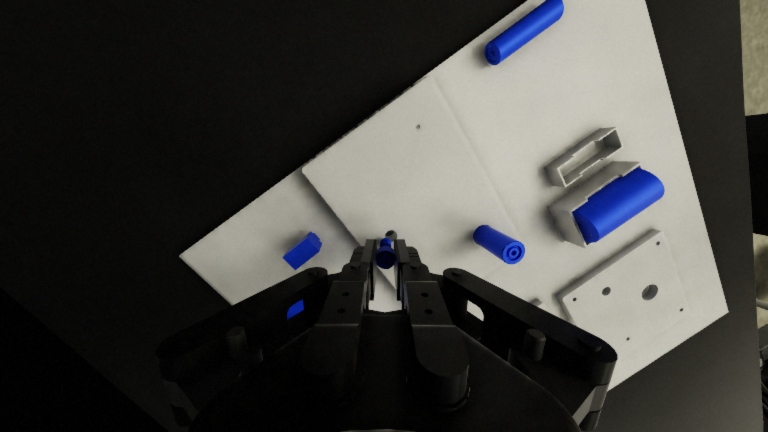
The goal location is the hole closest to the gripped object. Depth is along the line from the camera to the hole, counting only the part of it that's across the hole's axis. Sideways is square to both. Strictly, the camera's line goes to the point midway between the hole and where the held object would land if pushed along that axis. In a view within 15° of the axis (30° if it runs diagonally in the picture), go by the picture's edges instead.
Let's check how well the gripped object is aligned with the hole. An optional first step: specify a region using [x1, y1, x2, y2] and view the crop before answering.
[340, 190, 440, 290]
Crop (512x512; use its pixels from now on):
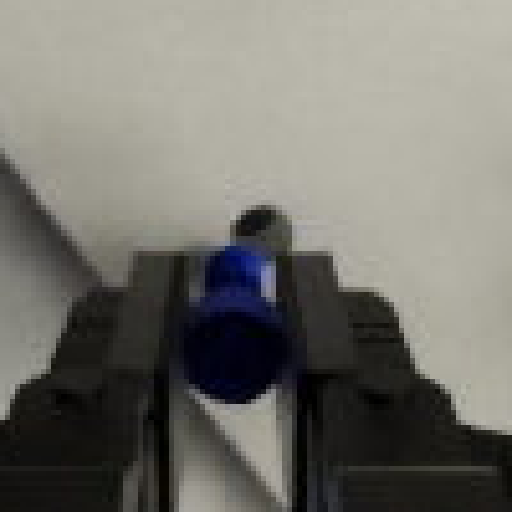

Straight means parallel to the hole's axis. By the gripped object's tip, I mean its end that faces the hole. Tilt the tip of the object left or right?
Left

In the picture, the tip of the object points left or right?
right

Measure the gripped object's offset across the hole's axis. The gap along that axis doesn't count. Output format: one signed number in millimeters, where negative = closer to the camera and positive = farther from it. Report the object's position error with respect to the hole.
2.8

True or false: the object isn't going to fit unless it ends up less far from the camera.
True

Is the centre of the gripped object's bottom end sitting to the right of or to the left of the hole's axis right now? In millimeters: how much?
5.7 mm left

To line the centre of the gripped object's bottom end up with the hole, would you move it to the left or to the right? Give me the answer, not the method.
right
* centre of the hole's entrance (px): [261, 236]
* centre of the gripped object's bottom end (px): [233, 271]
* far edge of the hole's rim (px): [273, 263]
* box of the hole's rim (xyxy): [231, 206, 292, 265]
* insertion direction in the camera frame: [-0.13, -0.24, 0.96]
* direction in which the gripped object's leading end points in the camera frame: [0.01, -0.27, 0.96]
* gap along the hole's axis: 0.7 mm
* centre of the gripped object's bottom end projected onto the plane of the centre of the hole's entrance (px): [232, 269]
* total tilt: 8°
